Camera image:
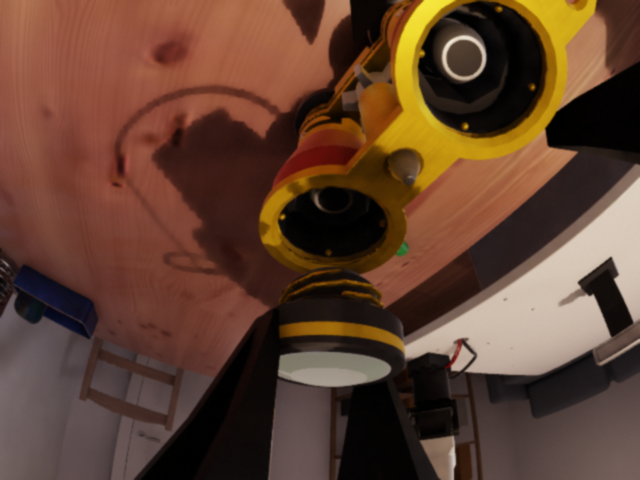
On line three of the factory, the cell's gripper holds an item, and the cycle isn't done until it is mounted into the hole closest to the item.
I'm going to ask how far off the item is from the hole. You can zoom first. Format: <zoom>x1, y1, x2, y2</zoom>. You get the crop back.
<zoom>190, 130, 480, 420</zoom>
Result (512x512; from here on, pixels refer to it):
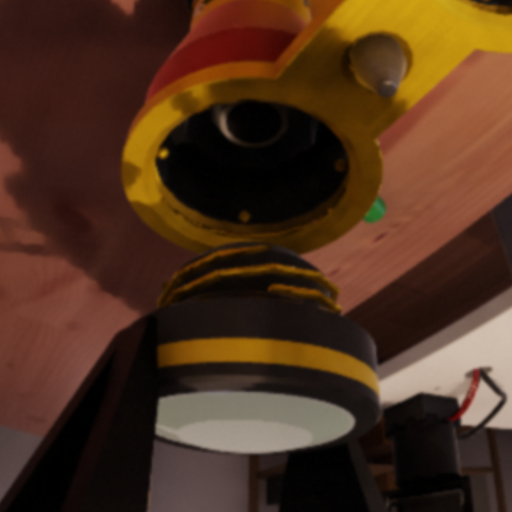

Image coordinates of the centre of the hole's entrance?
[252, 186]

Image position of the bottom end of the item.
[250, 276]

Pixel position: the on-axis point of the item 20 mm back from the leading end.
[247, 357]

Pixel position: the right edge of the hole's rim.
[358, 186]

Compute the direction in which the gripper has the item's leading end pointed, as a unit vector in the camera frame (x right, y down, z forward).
[0.05, -0.74, 0.67]

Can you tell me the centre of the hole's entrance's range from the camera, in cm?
10.4 cm

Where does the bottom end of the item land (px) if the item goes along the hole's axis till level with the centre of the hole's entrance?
[250, 247]

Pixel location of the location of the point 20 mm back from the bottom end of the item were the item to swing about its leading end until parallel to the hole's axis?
[249, 357]

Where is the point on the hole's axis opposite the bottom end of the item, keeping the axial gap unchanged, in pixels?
[252, 217]

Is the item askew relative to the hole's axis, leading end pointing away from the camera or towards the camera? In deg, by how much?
0 degrees

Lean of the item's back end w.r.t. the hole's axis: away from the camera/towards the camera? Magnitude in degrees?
0 degrees

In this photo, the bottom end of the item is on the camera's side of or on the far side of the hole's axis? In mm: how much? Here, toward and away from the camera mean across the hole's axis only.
21.1 mm to the far side

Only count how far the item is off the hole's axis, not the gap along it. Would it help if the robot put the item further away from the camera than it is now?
No
